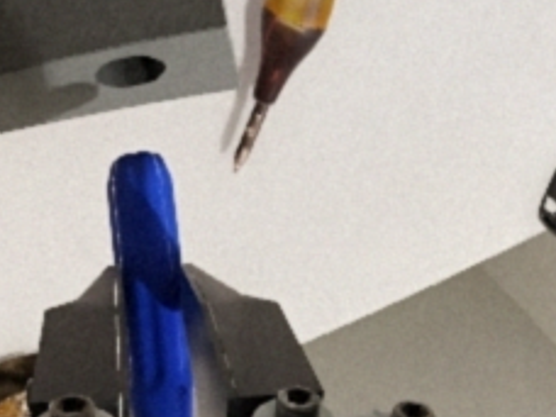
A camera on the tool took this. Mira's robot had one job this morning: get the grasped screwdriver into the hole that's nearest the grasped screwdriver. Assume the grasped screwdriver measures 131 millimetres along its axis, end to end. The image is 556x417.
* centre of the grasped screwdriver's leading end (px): [136, 155]
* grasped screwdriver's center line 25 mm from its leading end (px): [149, 271]
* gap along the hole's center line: 19.6 mm
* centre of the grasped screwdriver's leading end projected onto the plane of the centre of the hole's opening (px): [126, 73]
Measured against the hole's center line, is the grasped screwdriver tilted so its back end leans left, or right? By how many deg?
0 degrees
